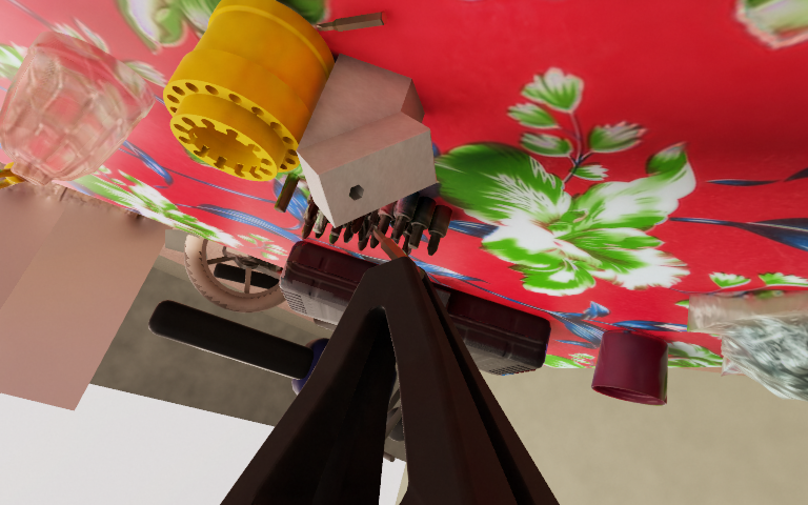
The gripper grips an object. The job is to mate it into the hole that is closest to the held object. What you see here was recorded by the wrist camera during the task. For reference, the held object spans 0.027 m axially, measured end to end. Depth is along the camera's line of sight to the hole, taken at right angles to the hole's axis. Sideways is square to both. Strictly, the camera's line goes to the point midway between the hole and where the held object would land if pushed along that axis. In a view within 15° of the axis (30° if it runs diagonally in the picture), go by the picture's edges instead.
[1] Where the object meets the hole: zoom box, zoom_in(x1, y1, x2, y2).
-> zoom_in(300, 170, 430, 300)
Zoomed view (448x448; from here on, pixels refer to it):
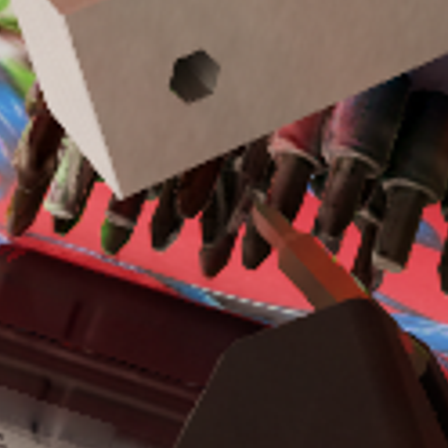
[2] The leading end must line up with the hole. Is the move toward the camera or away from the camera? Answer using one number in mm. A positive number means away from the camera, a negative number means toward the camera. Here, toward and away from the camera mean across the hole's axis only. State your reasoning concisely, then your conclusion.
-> Leading end at (255, 206), hole at (194, 77)
Gap along the axis ≈ 18.8 mm
Pushed straight in, it lands at (173, 115)
Its miss has a component of 13.2 px away from the camera
Scale that way ≈ 8.54 px/mm
Offset = 13.2 / 8.54 = 1.5 mm
Answer: -1.5
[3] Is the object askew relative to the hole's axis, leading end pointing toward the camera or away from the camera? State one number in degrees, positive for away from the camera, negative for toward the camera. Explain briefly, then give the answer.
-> If it were straight, the object would be seen about 39° from end-on
It's seen about 39° from end-on
Its rear end leans 39 - 39 = 0°
Answer: 0
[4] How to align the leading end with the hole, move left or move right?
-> right
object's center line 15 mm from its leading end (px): (333, 291)
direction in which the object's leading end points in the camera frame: [-0.48, -0.50, 0.72]
